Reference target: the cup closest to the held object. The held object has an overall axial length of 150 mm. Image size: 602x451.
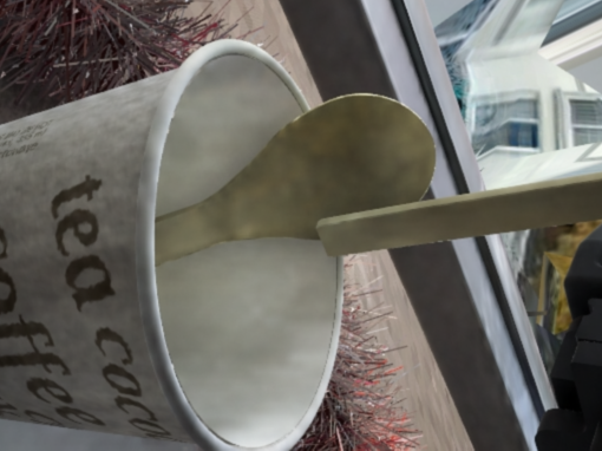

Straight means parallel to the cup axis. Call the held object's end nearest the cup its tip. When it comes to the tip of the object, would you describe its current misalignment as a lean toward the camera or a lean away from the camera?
Toward
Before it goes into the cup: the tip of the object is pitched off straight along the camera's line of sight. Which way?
Toward the lens
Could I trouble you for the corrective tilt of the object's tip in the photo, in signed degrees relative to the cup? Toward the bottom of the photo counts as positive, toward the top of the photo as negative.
-3.2°
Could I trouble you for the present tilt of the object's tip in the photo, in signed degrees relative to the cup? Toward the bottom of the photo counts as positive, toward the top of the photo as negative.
+3.2°
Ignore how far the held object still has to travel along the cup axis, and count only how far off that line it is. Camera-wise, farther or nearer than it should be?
Farther
